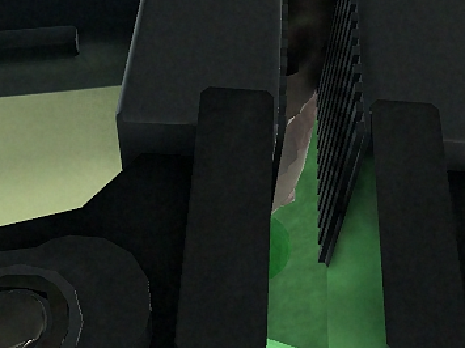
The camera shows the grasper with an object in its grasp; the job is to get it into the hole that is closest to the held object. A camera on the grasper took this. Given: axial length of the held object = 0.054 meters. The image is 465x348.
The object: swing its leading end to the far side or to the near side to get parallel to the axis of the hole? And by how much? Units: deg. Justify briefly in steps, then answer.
If it were straight, the object would be seen about 36° from end-on
It's seen about 31° from end-on
Its back end leans 36 - 31 = 5° to the near side, so its leading end points to the far side
Final answer: 5° to the near side
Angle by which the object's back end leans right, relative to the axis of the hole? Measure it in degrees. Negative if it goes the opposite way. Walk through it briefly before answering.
Leading end at (267, 205)
20 mm back along its center line: (289, 89)
If it were straight, that would be at (275, 73)
The difference has a component of 14.7 px right
At about 11.38 px/mm, that's 14.7 / 11.38 = 1.3 mm
Its back end leans asin(1.3 / 20) = 4° that way, so its leading end points left
Final answer: +4
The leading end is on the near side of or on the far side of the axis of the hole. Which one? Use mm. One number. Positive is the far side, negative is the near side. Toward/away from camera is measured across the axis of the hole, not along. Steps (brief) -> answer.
Leading end at (267, 205), hole at (246, 246)
Gap along the axis ≈ 11.5 mm
Pushed straight in, it lands at (264, 263)
Its miss has a component of 16.5 px to the near side
Scale that way ≈ 7.31 px/mm
Offset = 16.5 / 7.31 = 2.3 mm
Final answer: -2.3
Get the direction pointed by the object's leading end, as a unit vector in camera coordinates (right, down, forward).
[-0.17, 0.63, 0.76]
